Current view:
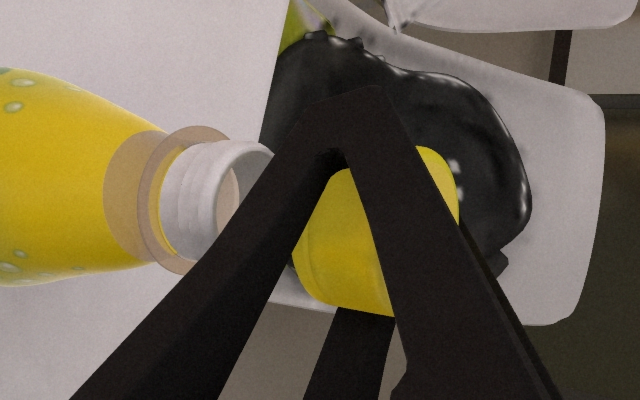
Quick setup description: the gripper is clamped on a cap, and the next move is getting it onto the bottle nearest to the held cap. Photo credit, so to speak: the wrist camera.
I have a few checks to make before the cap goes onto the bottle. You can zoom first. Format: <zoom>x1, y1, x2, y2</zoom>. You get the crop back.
<zoom>170, 100, 420, 350</zoom>
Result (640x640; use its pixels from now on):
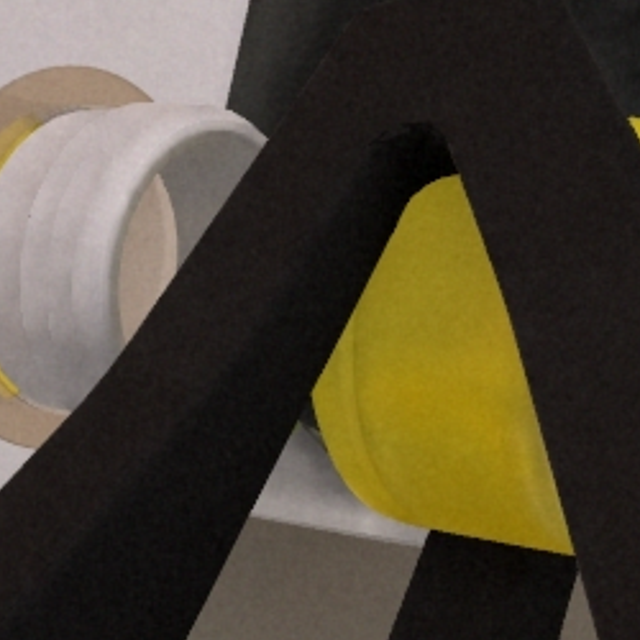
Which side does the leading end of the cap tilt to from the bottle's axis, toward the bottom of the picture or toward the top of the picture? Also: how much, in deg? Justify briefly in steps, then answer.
Leading end at [436, 309]
10 mm back along its center line: [553, 327]
If it were straight, that would be at [555, 324]
The difference has a component of 3.2 px toward the bottom of the picture
At about 14.33 px/mm, that's 3.2 / 14.33 = 0.2 mm
Its rear end leans asin(0.2 / 10) = 1° that way, so its leading end points toward the top of the picture
Answer: Up, 1°
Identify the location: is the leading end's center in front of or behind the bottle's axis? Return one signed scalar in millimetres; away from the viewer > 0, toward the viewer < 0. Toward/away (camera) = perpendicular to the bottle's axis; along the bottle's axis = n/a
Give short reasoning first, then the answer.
Leading end at [436, 309], bottle at [215, 276]
Gap along the axis ≈ 19.3 mm
Pushed straight on, it lands at [235, 283]
Its miss has a component of 20.6 px away from the viewer
Scale that way ≈ 8.18 px/mm
Offset = 20.6 / 8.18 = 2.5 mm
Answer: 2.5
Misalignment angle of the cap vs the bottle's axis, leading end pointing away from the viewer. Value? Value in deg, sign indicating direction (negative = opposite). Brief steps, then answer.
If it were straight, the cap would be seen about 57° from end-on
It's seen about 56° from end-on
Its rear end leans 57 - 56 = 1° toward the viewer, so its leading end points away from the viewer
Answer: 1
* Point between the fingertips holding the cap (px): [546, 133]
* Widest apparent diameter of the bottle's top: 327 px
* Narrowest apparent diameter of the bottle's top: 213 px
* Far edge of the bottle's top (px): [313, 289]
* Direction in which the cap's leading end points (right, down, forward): [-0.80, -0.11, 0.59]
